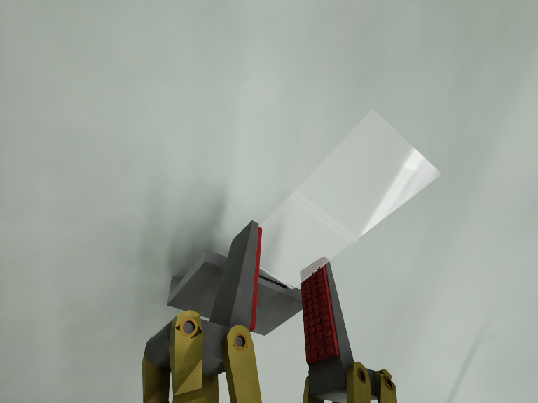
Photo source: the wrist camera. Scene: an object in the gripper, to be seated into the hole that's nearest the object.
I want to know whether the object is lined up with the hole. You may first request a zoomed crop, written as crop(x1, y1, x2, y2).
crop(150, 70, 440, 360)
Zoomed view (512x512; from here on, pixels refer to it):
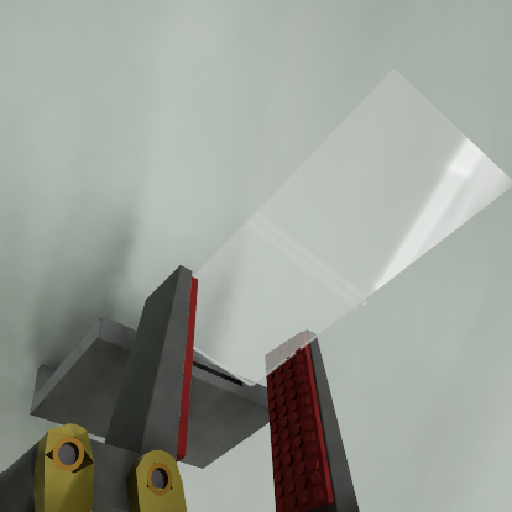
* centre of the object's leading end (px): (203, 354)
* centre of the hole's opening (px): (194, 363)
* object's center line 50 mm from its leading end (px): (295, 272)
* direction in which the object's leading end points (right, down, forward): [-0.61, 0.66, 0.44]
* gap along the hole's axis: 7.4 mm
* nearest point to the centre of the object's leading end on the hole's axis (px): (206, 353)
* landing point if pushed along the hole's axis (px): (191, 364)

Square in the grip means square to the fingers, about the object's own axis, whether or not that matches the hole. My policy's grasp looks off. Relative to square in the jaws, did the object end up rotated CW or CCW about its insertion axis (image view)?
CW

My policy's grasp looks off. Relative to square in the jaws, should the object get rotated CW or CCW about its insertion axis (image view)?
CCW

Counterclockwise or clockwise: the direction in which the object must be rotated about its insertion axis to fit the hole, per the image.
counterclockwise

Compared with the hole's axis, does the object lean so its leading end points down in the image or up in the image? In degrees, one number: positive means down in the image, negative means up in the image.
0

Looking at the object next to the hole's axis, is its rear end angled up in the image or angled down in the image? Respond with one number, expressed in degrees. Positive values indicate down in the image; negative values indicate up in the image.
0
